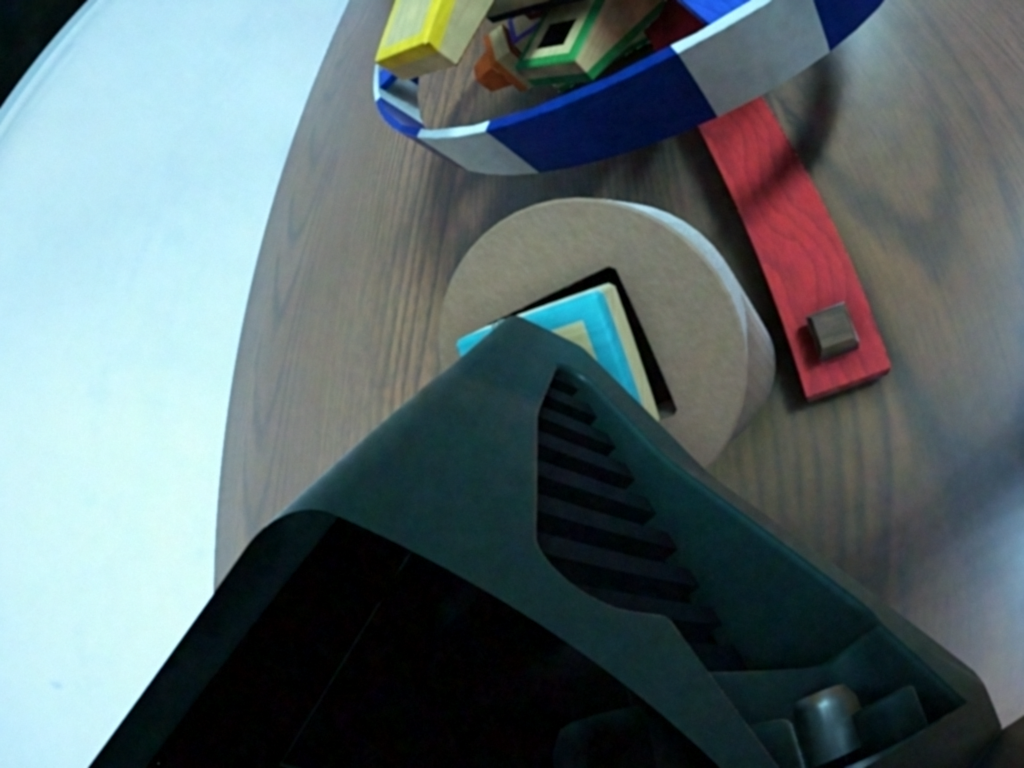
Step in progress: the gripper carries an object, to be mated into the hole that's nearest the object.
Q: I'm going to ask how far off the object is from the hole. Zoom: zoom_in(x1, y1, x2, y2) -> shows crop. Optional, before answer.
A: zoom_in(430, 190, 740, 500)
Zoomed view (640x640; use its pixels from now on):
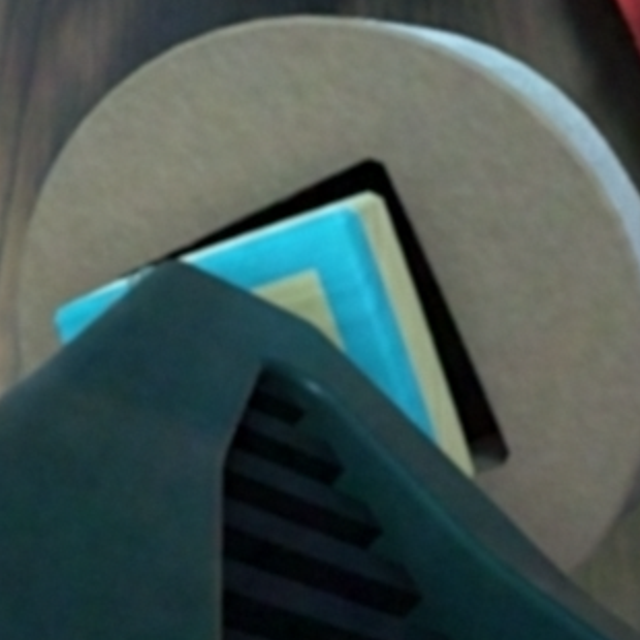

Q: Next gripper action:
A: Turn the object 5 degrees counterclockwise, as seen from its tail end. Then guide it straight in.
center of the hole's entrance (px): [304, 367]
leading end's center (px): [293, 375]
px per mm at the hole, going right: 8.8
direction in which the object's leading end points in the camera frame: [0.40, -0.31, 0.86]
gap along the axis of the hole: 3.6 mm
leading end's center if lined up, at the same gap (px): [294, 376]
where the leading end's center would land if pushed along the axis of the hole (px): [304, 366]
